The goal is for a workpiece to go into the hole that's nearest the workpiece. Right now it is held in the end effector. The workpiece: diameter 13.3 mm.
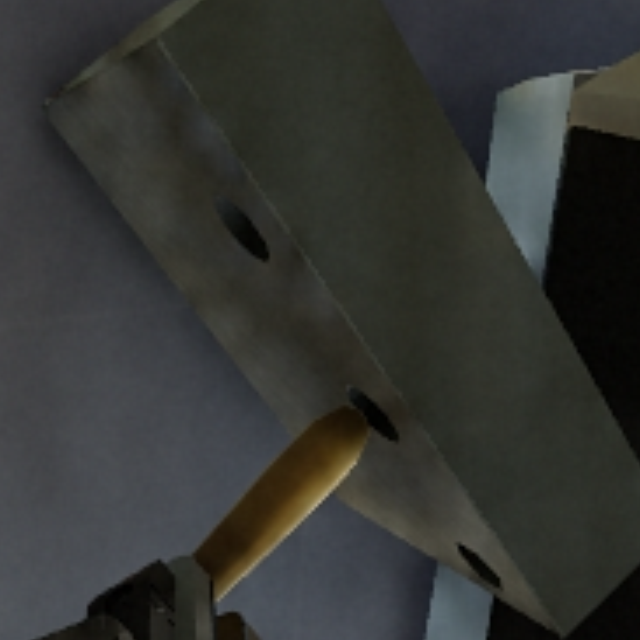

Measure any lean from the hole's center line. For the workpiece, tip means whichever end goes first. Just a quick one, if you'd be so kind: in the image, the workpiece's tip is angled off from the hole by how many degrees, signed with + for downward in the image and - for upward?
-4°
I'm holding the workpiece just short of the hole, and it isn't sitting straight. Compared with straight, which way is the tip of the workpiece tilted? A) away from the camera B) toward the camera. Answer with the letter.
A
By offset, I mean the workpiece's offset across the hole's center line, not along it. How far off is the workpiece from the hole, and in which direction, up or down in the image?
2 mm up
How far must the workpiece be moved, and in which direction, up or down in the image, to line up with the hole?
2 mm down
